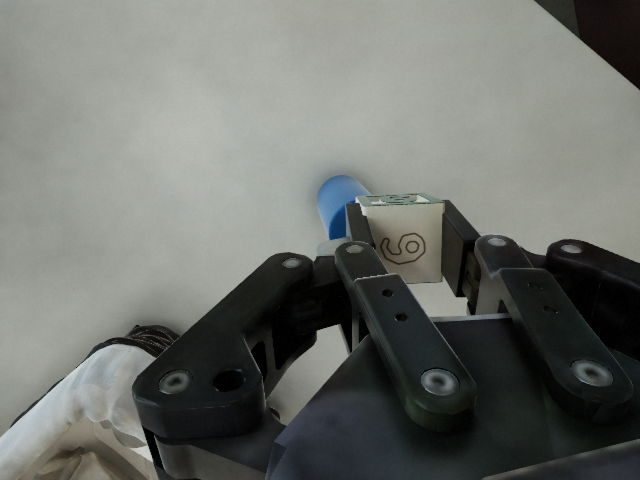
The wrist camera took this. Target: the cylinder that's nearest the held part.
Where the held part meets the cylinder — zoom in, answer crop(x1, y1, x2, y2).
crop(250, 140, 460, 350)
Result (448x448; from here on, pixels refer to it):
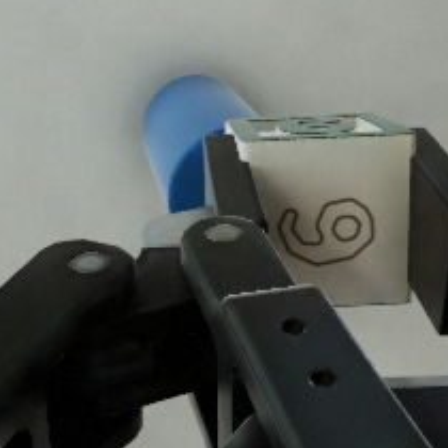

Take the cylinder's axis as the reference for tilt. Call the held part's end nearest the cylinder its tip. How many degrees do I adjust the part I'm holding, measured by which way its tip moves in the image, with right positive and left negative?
-5°

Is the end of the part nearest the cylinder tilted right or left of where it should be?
right

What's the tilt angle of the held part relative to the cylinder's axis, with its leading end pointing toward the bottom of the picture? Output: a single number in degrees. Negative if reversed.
6

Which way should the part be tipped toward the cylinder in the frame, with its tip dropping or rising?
rising

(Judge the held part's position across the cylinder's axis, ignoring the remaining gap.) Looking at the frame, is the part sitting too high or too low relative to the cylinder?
Too high

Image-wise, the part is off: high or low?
High
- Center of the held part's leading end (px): (298, 189)
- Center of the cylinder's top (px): (236, 195)
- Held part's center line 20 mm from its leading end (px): (317, 211)
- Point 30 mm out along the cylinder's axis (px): (269, 248)
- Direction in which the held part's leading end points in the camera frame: [-0.01, -0.23, 0.97]
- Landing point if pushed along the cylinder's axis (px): (290, 180)
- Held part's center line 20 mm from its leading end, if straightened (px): (327, 223)
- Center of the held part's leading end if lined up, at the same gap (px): (242, 204)
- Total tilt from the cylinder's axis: 8 deg
